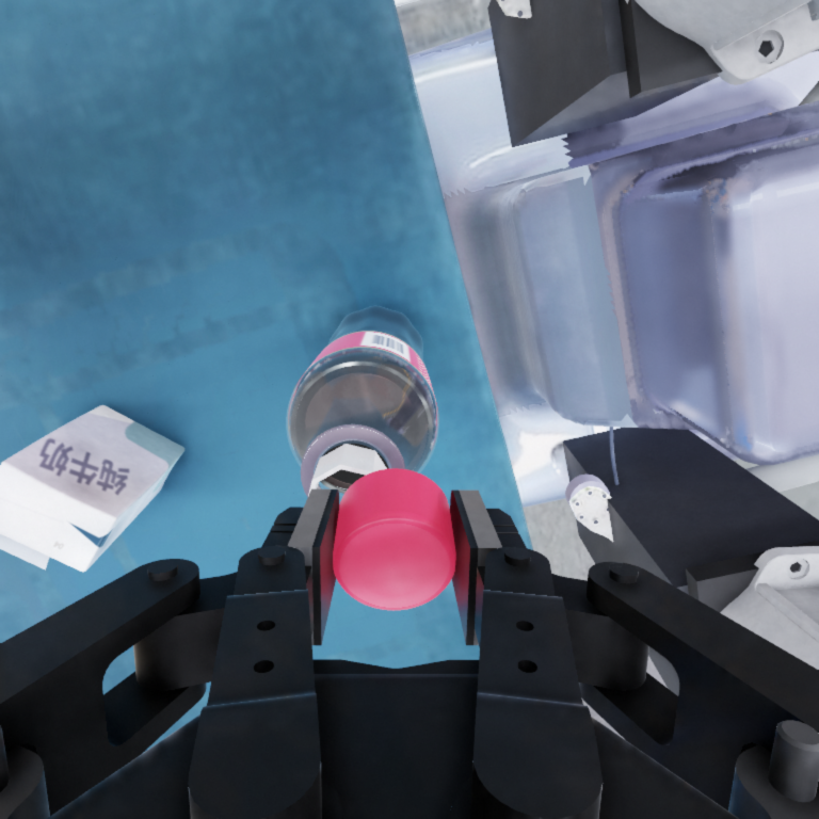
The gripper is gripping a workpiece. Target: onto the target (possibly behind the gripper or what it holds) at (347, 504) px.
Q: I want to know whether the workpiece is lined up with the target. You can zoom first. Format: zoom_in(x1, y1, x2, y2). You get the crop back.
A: zoom_in(250, 320, 550, 620)
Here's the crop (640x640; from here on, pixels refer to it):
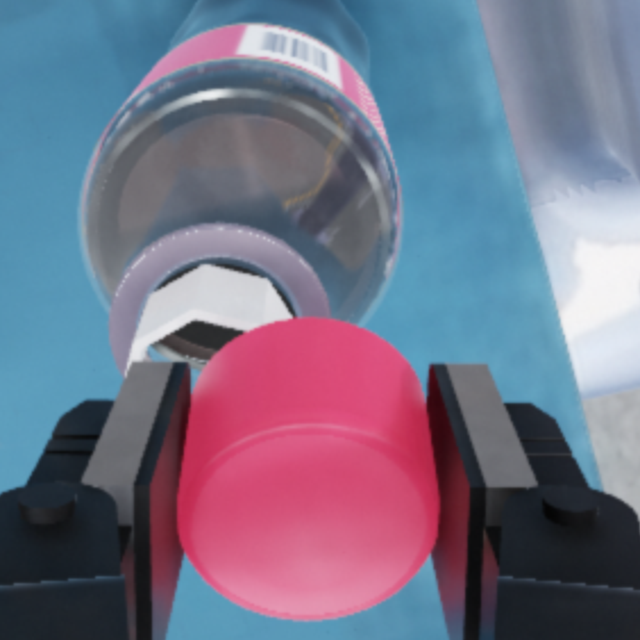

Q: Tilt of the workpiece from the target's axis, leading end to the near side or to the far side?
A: near side

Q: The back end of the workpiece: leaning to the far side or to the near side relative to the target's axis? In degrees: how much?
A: 10° to the far side

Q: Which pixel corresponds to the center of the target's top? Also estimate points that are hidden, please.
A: (208, 393)

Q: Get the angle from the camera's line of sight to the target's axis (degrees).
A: 26

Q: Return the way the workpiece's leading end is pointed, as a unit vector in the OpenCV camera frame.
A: [-0.03, -0.45, 0.89]

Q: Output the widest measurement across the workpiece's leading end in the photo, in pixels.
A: 238

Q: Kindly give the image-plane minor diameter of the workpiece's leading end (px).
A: 194

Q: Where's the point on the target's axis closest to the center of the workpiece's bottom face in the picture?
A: (200, 436)

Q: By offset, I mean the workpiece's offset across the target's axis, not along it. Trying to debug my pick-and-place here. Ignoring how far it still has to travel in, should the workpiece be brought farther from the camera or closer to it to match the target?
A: Farther

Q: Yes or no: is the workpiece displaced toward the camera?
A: Yes

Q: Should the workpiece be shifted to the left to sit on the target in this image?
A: Yes

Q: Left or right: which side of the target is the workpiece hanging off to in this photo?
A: right

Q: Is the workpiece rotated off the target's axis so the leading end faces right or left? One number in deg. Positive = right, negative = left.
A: -2

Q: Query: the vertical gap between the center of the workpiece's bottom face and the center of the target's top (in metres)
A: 0.0125

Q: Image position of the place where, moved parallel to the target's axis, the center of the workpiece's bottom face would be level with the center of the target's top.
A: (309, 376)

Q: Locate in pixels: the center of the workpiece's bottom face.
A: (308, 418)
